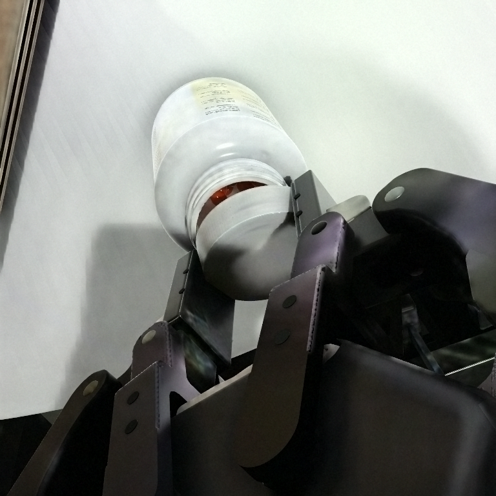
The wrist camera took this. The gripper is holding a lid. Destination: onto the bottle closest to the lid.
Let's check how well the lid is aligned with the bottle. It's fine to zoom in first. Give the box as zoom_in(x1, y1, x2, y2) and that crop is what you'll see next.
zoom_in(100, 90, 320, 310)
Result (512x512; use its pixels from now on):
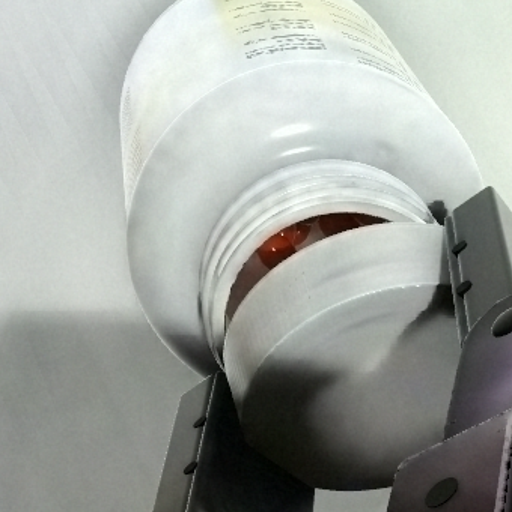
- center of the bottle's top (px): [338, 318]
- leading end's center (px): [371, 334]
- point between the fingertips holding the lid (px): [377, 344]
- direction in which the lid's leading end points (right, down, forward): [-0.23, -0.72, 0.65]
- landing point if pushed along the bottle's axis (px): [362, 312]
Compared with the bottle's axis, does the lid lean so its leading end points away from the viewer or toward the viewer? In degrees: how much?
toward, 20 degrees
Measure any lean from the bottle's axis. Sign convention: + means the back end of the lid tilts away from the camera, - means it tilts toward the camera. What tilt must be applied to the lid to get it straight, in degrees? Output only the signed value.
-20
